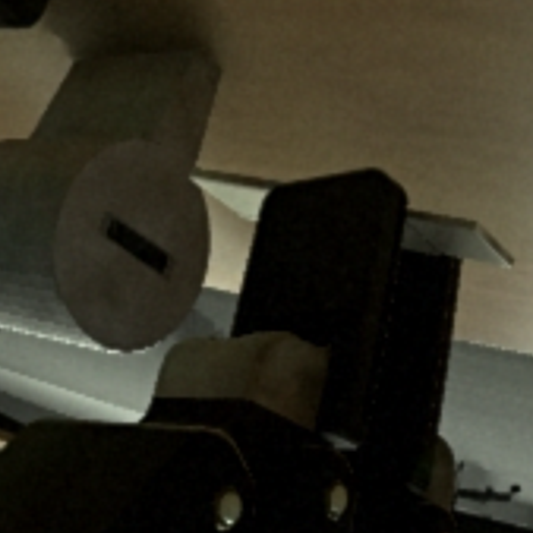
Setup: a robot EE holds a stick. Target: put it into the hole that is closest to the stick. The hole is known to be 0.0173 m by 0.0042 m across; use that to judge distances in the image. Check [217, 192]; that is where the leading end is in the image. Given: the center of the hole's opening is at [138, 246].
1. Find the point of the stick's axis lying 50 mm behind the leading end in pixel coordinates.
[461, 239]

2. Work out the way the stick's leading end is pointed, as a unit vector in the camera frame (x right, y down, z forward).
[-0.65, -0.16, 0.75]

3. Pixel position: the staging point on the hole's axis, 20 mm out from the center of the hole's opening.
[215, 254]

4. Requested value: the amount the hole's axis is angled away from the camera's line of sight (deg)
43.5°

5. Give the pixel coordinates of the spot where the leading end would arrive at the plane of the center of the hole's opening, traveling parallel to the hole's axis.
[117, 187]

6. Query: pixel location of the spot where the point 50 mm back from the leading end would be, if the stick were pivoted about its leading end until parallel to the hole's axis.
[485, 206]

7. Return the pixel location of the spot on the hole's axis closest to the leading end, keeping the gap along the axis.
[237, 257]

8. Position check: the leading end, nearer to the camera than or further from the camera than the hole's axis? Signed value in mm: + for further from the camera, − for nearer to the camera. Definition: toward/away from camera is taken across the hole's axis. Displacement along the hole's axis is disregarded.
-6.4

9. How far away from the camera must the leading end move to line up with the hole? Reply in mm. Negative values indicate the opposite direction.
6.4

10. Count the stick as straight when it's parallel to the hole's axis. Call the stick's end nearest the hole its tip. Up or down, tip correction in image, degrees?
Down 5.6°

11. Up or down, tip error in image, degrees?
Up 5.6°

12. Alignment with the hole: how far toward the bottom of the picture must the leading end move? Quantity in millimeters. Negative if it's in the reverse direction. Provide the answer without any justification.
10.8

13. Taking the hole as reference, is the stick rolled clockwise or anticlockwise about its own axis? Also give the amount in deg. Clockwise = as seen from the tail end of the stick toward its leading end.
Anticlockwise, 0.7°

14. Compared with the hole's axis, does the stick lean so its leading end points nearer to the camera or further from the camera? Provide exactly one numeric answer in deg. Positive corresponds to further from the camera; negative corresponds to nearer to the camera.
6.1

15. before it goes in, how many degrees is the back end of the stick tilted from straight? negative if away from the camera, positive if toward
+6.1°

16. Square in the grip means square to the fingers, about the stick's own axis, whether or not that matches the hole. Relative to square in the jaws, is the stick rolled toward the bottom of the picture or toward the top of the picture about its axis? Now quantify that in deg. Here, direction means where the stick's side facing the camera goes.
Down, 1.4°
